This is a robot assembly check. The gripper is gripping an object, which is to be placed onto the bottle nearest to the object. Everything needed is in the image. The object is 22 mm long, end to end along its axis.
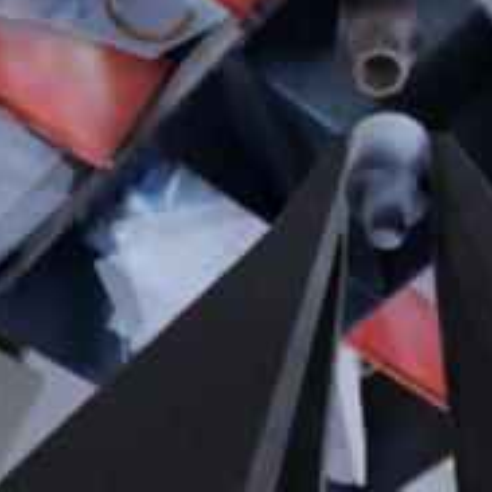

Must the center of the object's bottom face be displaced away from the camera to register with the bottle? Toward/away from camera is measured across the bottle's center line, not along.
No
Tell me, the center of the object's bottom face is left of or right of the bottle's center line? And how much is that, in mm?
1.3 mm right
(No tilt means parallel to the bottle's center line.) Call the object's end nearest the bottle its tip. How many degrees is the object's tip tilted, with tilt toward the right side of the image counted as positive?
4°
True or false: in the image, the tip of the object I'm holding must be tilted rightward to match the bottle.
False
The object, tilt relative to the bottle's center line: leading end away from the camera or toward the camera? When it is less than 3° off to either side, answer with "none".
none
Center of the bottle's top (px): (380, 72)
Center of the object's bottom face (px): (390, 148)
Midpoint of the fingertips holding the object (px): (388, 163)
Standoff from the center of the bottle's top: 22.0 mm
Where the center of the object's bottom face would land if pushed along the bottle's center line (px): (386, 87)
